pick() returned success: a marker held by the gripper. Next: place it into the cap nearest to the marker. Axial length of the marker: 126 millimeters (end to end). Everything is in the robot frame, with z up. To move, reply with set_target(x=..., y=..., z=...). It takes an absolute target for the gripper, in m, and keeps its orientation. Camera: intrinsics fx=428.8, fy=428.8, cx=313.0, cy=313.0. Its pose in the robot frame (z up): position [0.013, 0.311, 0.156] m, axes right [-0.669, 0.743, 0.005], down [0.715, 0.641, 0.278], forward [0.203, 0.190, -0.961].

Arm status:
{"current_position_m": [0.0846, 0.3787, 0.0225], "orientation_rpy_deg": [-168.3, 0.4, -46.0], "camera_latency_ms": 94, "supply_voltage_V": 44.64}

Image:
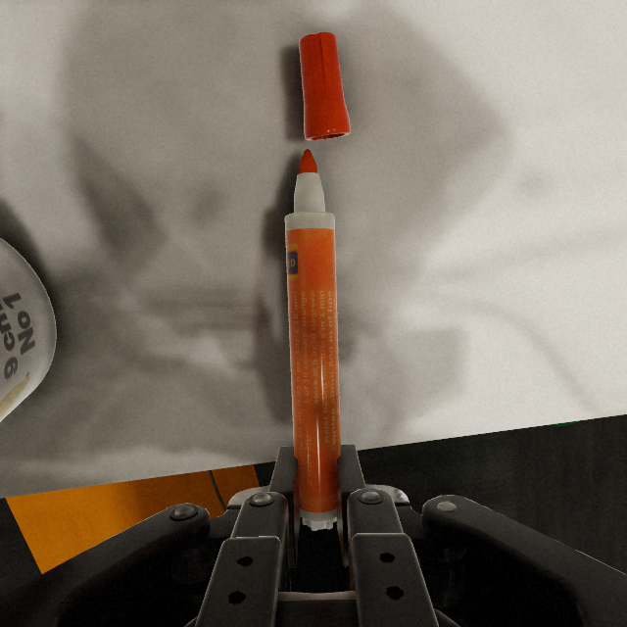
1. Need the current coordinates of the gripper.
[0.0846, 0.3787, 0.0225]

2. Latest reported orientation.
[-168.3, 0.4, -46.0]
